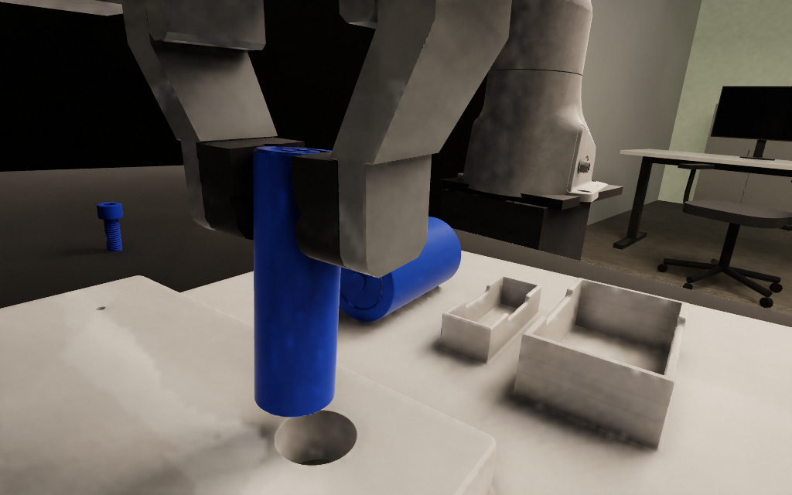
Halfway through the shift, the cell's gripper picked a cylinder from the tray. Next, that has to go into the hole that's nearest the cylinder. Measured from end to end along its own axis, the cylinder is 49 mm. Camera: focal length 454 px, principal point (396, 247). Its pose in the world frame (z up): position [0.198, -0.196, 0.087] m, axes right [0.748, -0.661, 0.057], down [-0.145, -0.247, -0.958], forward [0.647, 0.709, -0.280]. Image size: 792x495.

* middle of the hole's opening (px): (316, 435)
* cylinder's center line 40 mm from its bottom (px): (299, 201)
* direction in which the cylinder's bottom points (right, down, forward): [-0.08, 0.96, 0.26]
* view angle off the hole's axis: 51°
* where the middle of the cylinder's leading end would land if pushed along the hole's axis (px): (295, 432)
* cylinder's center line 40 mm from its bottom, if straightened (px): (294, 202)
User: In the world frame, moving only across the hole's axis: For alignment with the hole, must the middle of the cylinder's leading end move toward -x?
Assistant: no
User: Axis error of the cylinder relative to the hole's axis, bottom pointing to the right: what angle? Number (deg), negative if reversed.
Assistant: -1
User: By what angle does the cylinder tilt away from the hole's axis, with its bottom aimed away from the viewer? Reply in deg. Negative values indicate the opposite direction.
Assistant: -1
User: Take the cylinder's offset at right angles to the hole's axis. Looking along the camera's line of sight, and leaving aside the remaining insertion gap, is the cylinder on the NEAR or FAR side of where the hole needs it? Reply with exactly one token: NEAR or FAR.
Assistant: FAR
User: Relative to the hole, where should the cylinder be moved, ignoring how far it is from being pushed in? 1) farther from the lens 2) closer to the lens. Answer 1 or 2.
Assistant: 2
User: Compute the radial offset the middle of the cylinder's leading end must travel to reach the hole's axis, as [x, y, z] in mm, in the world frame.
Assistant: [3.1, -3.3, 0.0]
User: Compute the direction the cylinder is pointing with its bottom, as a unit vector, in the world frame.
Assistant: [-0.03, 0.00, -1.00]
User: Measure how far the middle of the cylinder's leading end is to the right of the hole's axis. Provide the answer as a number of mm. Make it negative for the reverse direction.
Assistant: -4.3
